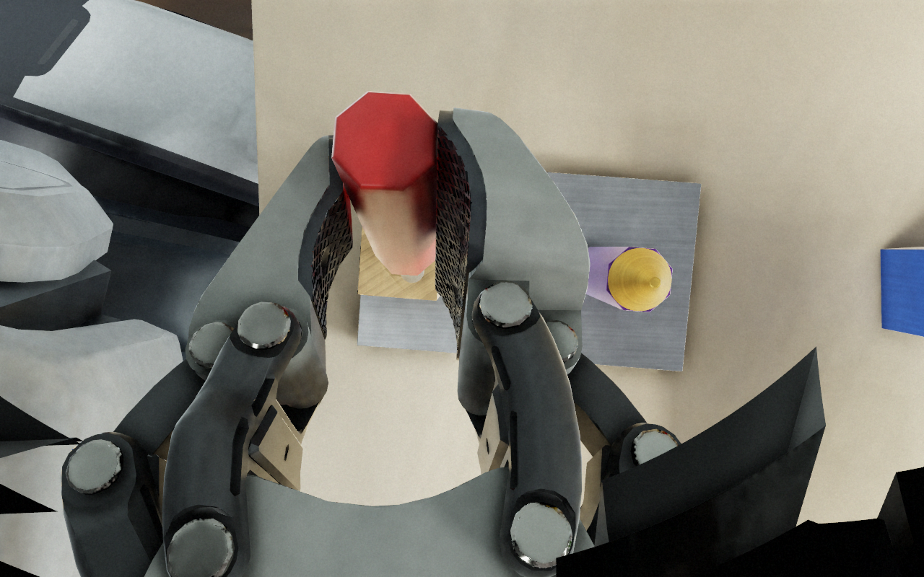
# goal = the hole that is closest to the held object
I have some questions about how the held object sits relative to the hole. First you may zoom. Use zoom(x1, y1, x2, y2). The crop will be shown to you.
zoom(350, 220, 460, 330)
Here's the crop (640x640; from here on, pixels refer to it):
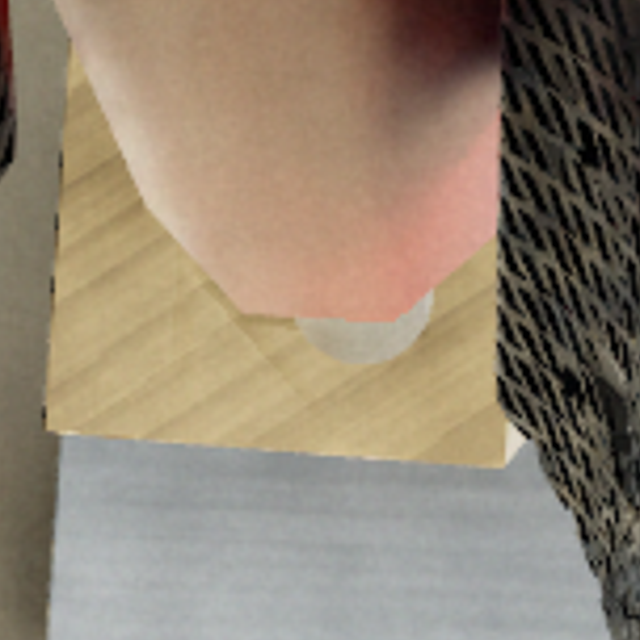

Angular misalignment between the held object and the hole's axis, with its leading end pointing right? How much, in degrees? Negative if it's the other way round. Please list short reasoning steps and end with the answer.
Leading end at (362, 298)
50 mm back along its center line: (321, 100)
If it were straight, that would be at (253, 336)
The difference has a component of 66.3 px right
At about 20.87 px/mm, that's 66.3 / 20.87 = 3.2 mm
Its back end leans asin(3.2 / 50) = 4° that way, so its leading end points left
Answer: -4

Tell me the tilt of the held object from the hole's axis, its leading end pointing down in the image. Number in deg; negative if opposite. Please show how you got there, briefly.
Leading end at (362, 298)
50 mm back along its center line: (321, 100)
If it were straight, that would be at (253, 336)
The difference has a component of 235.6 px up in the image
At about 20.81 px/mm, that's 235.6 / 20.81 = 11.3 mm
Its back end leans asin(11.3 / 50) = 13° that way, so its leading end points down in the image
Answer: 13

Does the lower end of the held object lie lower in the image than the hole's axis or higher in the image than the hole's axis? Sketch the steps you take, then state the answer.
Leading end at (362, 298), hole at (289, 220)
Gap along the axis ≈ 11.8 mm
Pushed straight in, it lands at (381, 291)
Its miss has a component of 71.2 px down in the image
Scale that way ≈ 15.5 px/mm
Offset = 71.2 / 15.5 = 4.6 mm
Answer: Lower

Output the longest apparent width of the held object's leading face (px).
140

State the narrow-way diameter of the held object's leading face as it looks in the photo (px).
135

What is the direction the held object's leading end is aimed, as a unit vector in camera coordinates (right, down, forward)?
[-0.04, 0.16, 0.99]

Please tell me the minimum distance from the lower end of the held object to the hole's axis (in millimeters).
7.5
